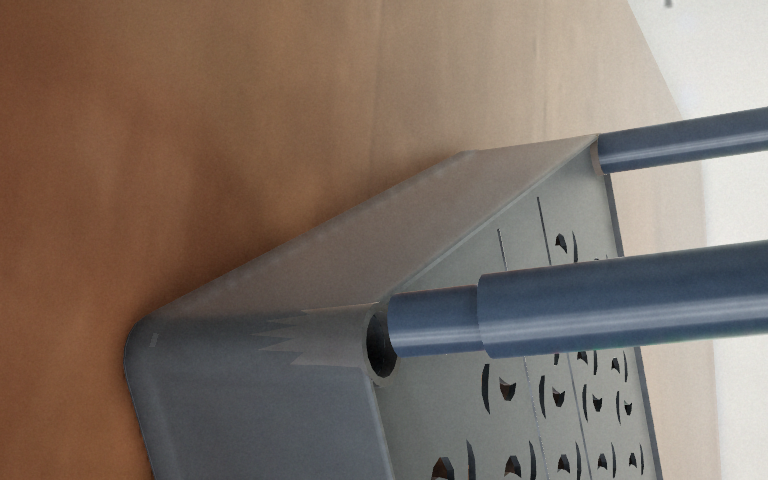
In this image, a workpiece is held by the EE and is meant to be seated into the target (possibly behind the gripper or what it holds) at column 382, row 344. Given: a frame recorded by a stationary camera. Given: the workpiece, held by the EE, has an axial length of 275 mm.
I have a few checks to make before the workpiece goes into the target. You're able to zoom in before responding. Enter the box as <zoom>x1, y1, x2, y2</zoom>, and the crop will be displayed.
<zoom>360, 130, 710, 480</zoom>
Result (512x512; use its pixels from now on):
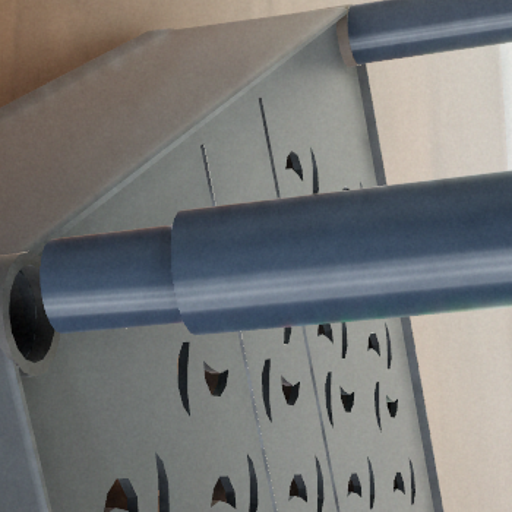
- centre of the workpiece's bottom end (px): (57,286)
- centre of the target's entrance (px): (32,313)
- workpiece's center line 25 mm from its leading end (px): (242,266)
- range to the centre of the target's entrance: 18.2 cm
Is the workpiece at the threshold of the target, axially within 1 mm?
no
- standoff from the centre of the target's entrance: 4.5 mm
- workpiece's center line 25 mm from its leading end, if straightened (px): (237,272)
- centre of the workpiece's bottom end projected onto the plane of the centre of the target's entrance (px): (27,288)
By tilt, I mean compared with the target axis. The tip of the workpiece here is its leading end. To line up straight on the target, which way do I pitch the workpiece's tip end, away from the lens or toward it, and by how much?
Away from the lens, 6°
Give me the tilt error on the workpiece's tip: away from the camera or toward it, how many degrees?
Toward the camera, 6°
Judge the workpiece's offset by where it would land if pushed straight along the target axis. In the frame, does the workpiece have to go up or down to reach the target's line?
It has to go down in the frame.
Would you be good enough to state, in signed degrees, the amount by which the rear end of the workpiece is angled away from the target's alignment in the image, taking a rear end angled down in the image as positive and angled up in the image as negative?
-2°
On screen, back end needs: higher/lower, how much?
Lower, 2°
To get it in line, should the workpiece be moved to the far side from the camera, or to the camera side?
To the far side from the camera, 0.8 mm.
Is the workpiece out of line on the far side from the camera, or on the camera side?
On the camera side, 0.8 mm.
